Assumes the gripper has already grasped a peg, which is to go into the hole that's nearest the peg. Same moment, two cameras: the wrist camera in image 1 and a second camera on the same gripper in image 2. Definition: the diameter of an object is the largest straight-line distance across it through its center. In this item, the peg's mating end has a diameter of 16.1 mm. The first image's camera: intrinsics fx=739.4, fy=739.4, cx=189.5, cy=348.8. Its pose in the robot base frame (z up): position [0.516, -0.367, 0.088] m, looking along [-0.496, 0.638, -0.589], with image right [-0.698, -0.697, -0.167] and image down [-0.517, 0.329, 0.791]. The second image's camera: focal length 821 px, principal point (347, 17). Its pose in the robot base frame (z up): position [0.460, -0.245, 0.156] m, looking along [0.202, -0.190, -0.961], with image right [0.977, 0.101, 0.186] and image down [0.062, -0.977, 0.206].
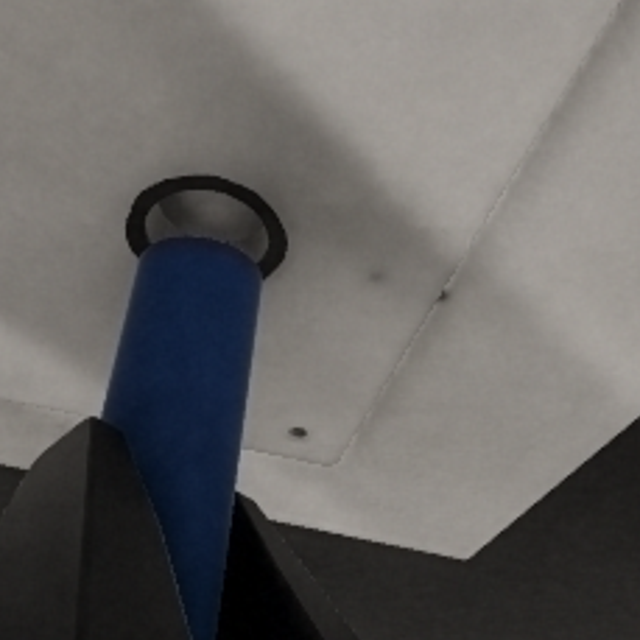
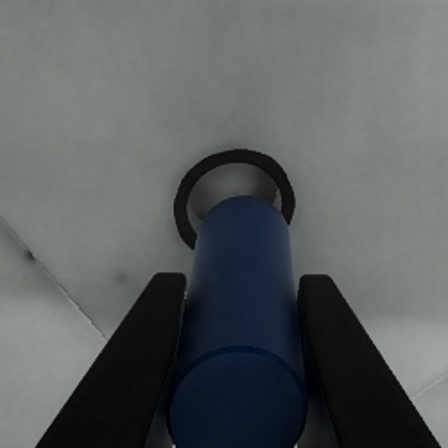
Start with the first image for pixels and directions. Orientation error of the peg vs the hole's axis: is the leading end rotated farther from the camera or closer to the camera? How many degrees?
closer, 6°

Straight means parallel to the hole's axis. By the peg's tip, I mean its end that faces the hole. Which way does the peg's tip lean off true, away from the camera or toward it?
Toward

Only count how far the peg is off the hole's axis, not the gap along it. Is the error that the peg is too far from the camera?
No

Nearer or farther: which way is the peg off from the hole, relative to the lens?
Nearer

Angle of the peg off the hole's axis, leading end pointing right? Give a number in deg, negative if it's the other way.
-1
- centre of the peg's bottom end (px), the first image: (200, 273)
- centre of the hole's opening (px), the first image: (205, 238)
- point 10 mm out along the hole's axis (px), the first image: (193, 293)
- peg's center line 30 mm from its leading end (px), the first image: (157, 498)
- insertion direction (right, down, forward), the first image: [0.17, -0.79, 0.59]
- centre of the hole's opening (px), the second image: (234, 207)
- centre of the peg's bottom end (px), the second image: (243, 239)
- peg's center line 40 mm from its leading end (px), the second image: (240, 367)
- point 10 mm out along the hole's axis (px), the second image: (237, 232)
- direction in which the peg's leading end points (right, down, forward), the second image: [-0.11, -0.13, 0.98]
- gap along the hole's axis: 8.6 mm
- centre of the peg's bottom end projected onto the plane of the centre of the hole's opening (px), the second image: (240, 217)
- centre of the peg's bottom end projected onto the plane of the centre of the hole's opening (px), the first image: (210, 226)

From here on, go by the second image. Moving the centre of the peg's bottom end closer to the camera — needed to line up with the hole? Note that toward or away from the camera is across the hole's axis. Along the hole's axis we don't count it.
yes

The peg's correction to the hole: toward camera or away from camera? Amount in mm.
Toward camera, 2.2 mm.
